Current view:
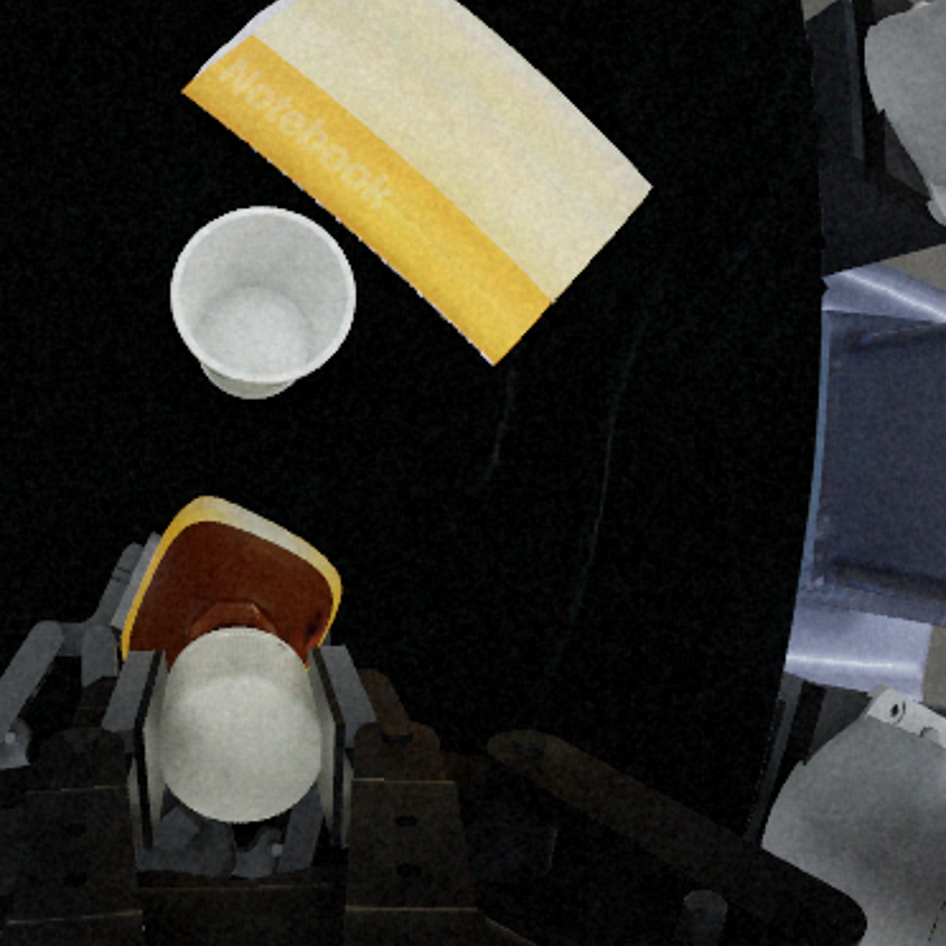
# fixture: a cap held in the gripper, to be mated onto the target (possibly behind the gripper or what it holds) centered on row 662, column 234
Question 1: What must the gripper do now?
Tilt the cap's back end 8 degrees toward the top of the picture, pivoting on its leading end. Then push it straight on.
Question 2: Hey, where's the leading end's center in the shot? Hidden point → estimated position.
(238, 696)
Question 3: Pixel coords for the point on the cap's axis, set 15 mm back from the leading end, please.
(239, 728)
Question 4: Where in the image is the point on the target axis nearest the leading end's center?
(237, 696)
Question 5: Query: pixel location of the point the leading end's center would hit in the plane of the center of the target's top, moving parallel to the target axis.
(235, 662)
